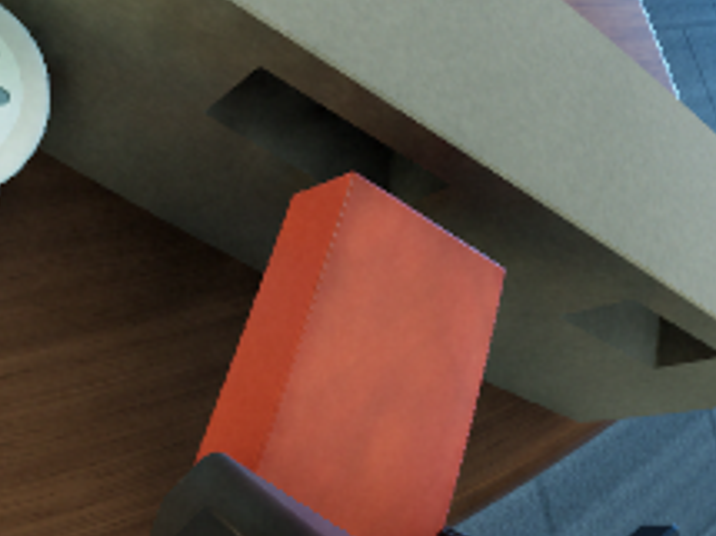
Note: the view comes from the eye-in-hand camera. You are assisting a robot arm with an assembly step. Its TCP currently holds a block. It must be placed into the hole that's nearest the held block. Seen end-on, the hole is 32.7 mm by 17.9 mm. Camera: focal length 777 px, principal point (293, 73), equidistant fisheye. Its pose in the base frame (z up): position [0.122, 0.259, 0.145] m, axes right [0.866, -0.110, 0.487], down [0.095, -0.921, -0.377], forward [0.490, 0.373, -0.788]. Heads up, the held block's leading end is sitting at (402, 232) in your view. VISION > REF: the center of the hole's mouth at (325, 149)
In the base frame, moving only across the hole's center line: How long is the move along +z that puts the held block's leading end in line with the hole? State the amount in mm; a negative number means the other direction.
-7.4
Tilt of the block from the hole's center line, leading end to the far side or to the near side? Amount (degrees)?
0°
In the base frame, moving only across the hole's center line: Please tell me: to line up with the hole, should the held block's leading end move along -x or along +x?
-x
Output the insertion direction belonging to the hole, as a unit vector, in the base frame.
[0.46, 0.89, 0.00]
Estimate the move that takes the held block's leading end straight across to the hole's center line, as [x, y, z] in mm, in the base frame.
[-10.0, 5.2, -7.4]
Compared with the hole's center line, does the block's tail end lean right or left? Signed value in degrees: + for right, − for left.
0
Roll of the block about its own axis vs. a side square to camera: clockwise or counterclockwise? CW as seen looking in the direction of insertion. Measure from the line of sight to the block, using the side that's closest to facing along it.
Clockwise
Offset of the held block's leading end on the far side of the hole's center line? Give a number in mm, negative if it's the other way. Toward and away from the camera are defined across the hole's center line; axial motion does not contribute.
-1.4
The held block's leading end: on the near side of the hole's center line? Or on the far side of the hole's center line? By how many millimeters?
1.4 mm to the near side
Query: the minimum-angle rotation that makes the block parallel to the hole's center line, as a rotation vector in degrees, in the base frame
[0, 0, 0]
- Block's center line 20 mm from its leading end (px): (362, 371)
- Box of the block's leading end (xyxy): [292, 168, 507, 283]
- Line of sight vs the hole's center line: 61°
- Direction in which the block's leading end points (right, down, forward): [0.31, -0.77, 0.56]
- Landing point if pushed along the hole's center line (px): (418, 171)
